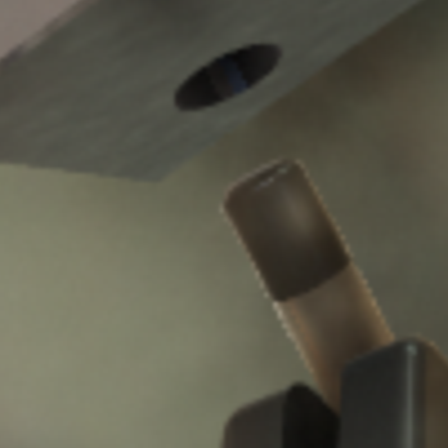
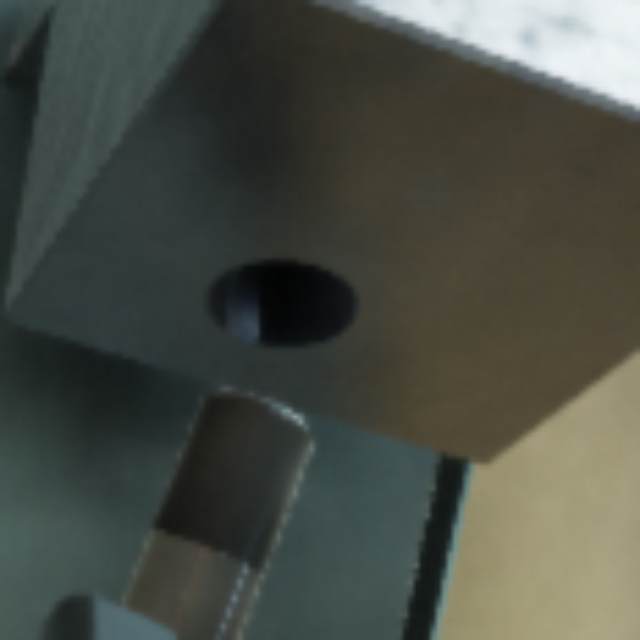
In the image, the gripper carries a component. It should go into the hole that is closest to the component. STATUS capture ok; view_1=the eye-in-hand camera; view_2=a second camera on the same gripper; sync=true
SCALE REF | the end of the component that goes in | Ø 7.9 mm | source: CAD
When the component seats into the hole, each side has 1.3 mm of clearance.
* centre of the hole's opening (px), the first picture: [228, 77]
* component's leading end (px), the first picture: [256, 174]
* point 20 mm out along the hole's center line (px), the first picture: [331, 273]
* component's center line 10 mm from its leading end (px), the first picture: [309, 275]
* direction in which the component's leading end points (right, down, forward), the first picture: [-0.46, -0.89, -0.04]
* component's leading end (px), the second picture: [262, 407]
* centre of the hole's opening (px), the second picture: [281, 305]
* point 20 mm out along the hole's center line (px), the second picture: [270, 568]
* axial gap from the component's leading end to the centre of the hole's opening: 9.3 mm
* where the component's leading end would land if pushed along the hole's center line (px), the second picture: [267, 292]
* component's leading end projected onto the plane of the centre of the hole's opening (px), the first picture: [209, 85]
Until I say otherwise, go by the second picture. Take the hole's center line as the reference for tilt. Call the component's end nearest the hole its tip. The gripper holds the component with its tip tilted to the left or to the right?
The tip is tilted to the right.
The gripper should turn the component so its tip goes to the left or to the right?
So the tip goes to the left.
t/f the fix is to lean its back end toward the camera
true
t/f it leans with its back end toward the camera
false
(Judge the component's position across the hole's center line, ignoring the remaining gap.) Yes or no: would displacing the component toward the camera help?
No
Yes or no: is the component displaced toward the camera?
Yes
